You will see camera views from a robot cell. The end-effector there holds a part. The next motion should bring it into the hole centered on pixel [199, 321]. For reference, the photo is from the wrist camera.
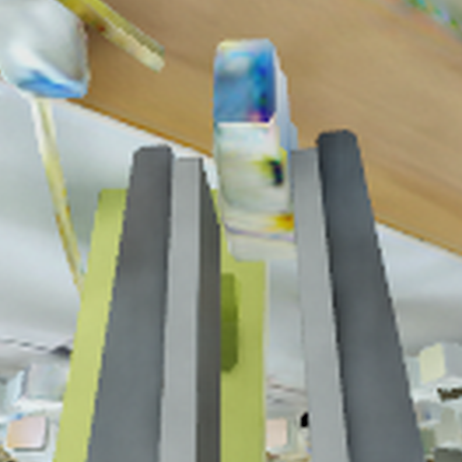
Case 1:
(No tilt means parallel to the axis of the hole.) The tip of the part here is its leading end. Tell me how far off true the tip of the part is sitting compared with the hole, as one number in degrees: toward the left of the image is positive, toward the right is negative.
-3°

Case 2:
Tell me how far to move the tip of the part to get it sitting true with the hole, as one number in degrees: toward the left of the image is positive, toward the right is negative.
3°

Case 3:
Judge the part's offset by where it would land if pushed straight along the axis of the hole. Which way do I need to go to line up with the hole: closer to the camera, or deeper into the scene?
Deeper into the scene.

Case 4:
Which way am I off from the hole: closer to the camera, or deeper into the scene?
Closer to the camera.

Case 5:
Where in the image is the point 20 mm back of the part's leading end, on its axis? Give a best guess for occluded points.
(253, 135)

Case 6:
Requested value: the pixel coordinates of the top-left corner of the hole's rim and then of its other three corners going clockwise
(164, 273), (241, 274), (237, 373), (154, 372)

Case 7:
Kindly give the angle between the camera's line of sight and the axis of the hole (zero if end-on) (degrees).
20

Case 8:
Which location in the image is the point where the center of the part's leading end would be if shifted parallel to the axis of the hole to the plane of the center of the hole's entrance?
(270, 336)

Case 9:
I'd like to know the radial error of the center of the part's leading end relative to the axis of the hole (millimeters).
12.2
